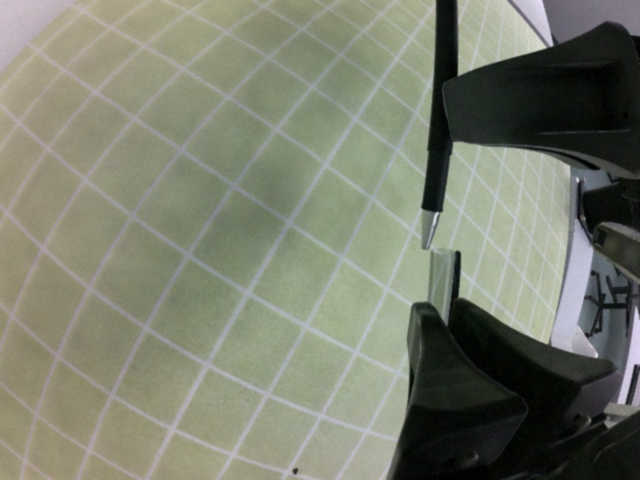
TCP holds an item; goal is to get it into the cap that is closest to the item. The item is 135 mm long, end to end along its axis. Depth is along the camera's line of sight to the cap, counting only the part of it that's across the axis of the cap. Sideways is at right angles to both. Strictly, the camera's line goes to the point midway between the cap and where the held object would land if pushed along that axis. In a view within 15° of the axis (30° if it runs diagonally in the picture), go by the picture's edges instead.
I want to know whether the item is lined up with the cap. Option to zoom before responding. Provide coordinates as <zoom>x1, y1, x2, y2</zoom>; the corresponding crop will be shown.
<zoom>380, 170, 480, 270</zoom>
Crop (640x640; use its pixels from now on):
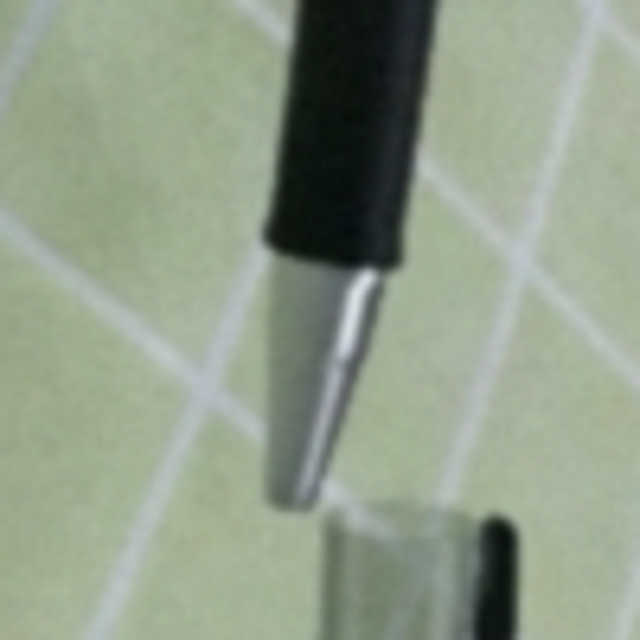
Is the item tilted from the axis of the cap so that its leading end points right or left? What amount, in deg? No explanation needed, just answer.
8 degrees left
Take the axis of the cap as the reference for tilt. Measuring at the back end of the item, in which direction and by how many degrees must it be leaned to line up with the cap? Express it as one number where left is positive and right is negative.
+8°
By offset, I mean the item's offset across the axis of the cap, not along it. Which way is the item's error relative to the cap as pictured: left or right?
Left
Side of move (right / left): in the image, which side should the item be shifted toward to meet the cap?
Right
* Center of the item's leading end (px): [287, 505]
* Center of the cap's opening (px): [401, 519]
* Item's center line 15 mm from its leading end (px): [330, 261]
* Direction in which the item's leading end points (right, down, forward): [-0.08, 0.95, 0.30]
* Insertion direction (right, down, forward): [0.03, 0.98, 0.20]
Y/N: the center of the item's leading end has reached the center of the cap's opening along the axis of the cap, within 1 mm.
Yes
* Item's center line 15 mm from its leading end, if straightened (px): [295, 256]
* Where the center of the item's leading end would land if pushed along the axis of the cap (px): [287, 518]
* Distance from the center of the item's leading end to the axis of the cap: 7 mm
